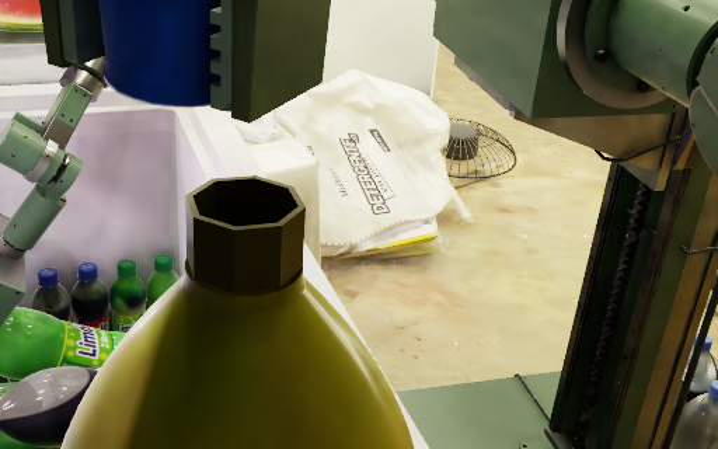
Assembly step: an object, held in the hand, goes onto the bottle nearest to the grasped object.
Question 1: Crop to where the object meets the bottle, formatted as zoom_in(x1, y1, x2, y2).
zoom_in(0, 0, 400, 400)
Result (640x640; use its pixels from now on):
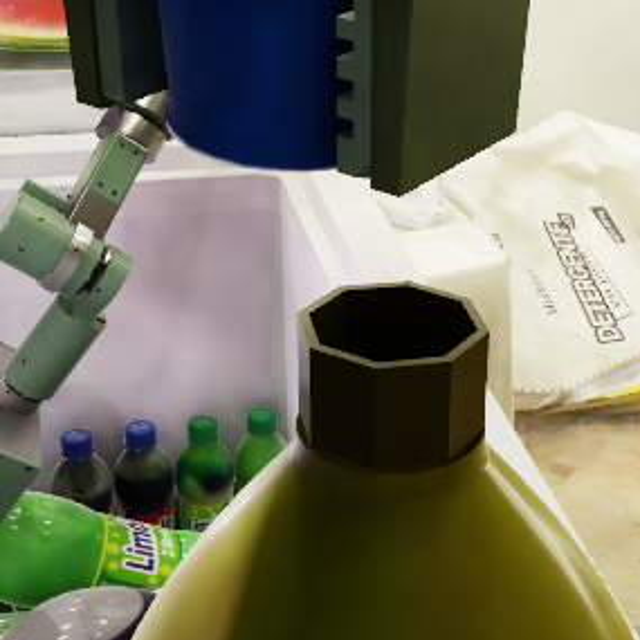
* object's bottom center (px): (309, 108)
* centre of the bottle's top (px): (394, 322)
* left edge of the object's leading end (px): (166, 111)
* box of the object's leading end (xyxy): [165, 54, 449, 172]
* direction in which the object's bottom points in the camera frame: [-0.04, 0.82, 0.57]

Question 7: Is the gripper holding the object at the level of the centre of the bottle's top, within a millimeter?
no
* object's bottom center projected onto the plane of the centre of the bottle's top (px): (313, 354)

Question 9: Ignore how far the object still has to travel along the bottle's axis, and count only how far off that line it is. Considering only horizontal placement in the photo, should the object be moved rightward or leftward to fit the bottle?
It should be moved rightward.

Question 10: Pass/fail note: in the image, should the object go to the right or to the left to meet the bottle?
To the right

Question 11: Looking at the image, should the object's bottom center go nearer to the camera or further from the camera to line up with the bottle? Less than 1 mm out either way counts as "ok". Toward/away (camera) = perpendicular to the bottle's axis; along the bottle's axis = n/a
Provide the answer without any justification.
further

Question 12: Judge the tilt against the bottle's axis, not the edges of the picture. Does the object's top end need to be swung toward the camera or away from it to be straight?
The top end needs to be swung away from the camera.

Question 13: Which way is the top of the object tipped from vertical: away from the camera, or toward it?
toward

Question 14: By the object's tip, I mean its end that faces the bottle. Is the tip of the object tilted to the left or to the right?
The tip is tilted to the right.

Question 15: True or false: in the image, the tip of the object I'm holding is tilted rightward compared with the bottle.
True
